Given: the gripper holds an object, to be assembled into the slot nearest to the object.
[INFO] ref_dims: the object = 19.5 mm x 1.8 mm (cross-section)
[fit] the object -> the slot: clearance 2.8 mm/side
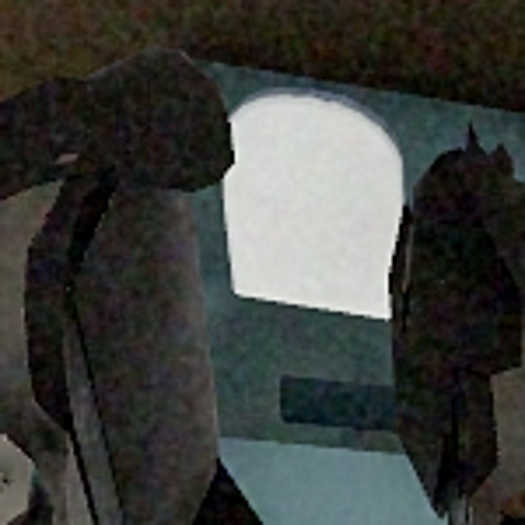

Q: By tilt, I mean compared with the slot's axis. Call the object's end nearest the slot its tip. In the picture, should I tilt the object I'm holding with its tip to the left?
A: Yes
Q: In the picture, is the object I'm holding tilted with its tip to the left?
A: No
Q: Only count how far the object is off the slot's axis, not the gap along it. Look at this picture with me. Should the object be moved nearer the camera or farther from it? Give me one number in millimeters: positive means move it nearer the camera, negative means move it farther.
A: -8 mm
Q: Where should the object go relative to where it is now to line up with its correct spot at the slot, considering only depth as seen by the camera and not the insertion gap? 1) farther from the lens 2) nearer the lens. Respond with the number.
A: 1
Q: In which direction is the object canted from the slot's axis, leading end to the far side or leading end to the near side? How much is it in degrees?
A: 12.7° to the far side
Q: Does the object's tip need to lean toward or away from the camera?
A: It needs to lean toward the camera.
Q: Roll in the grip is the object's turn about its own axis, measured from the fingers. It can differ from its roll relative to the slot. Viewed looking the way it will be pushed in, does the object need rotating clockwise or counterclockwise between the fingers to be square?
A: counterclockwise
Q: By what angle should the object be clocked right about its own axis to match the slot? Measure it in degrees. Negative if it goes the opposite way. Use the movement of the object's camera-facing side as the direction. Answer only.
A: 11.9
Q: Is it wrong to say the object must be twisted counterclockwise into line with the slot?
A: No
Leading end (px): (317, 302)
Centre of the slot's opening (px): (372, 407)
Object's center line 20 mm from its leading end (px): (314, 202)
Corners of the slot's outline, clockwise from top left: (280, 374), (458, 394), (463, 439), (280, 421)
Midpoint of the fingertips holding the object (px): (314, 205)
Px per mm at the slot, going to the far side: 5.9
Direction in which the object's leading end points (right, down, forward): [-0.02, 0.54, 0.84]
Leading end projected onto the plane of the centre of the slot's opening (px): (274, 418)
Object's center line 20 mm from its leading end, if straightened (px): (360, 184)
